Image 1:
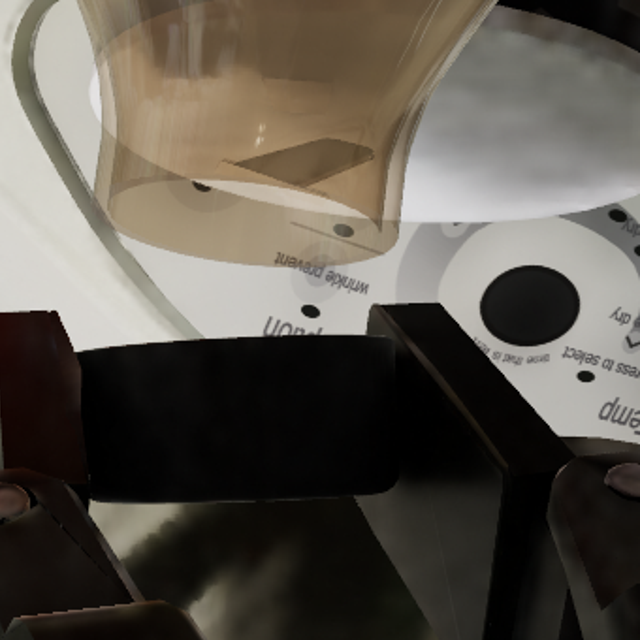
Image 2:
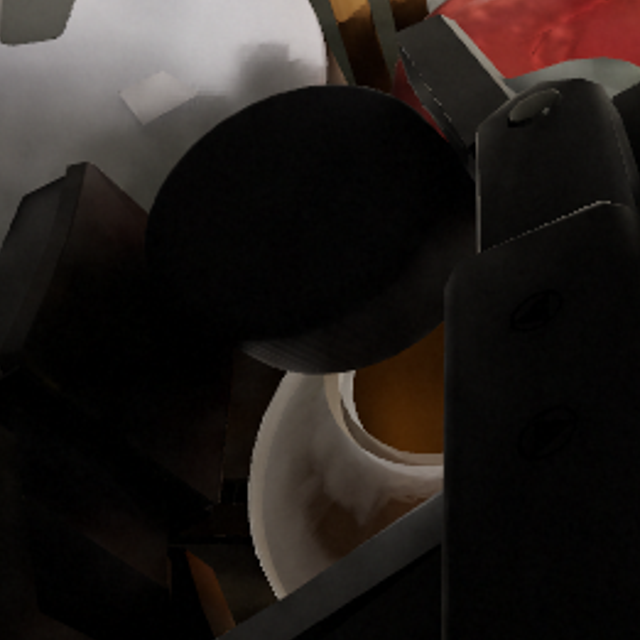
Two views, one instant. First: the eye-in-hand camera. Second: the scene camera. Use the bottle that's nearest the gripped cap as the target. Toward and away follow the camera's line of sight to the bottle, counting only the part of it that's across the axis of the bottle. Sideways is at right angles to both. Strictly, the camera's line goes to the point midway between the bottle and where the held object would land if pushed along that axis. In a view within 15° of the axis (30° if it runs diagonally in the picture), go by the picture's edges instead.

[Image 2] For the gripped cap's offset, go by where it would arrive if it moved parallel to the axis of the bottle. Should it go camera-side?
Yes.

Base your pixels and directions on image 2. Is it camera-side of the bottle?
No.

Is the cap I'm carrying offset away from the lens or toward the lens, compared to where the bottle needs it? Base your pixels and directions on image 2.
It's offset away from the lens.

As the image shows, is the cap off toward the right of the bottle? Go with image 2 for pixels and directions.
No

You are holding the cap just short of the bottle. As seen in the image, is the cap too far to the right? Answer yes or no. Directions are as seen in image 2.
No

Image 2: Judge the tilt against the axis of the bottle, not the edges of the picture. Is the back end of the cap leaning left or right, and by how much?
Left, 13°

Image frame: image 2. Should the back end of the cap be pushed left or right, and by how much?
Right, 13°
